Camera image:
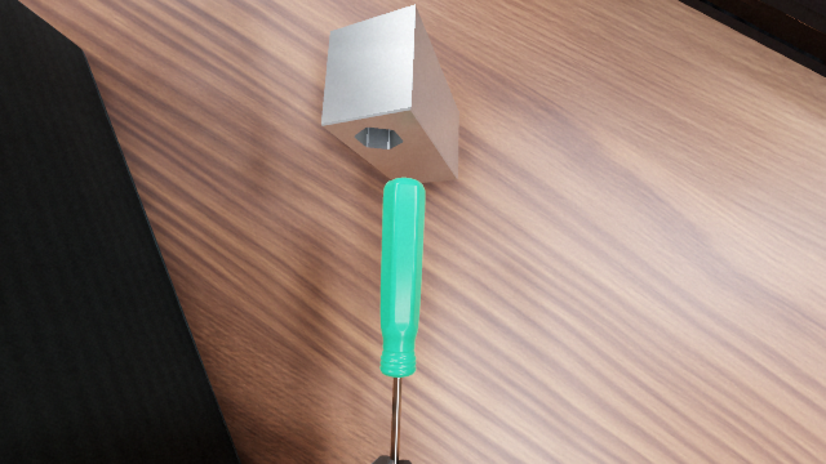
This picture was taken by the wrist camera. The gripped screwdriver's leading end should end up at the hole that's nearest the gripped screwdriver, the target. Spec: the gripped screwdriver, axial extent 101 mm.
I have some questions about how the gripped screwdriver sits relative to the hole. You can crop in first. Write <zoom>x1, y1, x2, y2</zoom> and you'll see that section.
<zoom>270, 110, 570, 410</zoom>
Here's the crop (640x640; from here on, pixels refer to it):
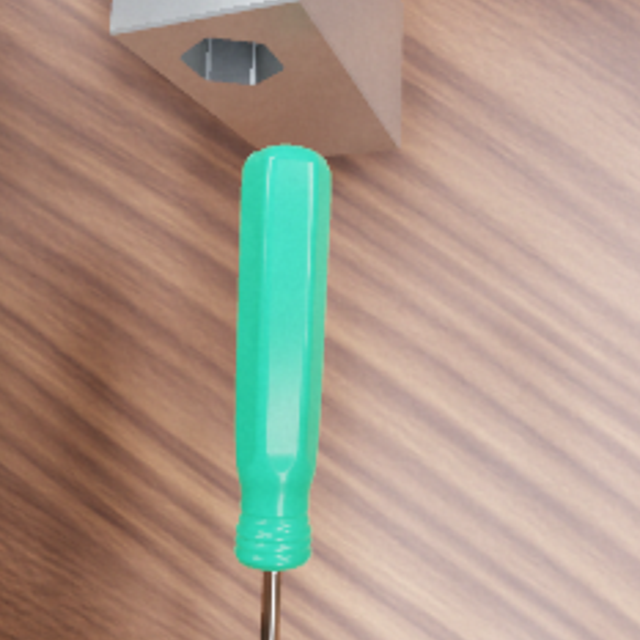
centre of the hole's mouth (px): [232, 63]
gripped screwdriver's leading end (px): [288, 150]
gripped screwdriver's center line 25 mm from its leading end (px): [280, 341]
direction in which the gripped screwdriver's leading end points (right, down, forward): [0.03, -0.99, 0.13]
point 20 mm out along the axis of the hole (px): [223, 203]
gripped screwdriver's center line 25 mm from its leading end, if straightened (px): [279, 341]
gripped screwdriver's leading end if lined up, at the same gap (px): [227, 152]

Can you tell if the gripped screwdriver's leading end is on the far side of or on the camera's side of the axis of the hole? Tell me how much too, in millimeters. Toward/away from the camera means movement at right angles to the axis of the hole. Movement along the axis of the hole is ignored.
2.7 mm to the camera's side

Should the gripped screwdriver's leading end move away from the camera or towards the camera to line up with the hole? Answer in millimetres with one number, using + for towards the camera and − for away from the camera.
-2.7

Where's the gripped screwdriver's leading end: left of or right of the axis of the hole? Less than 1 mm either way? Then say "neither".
right

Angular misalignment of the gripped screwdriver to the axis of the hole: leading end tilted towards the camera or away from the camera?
towards

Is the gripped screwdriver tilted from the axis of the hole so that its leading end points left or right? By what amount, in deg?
0°

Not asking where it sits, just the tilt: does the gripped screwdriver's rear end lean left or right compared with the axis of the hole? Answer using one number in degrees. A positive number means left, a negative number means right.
0
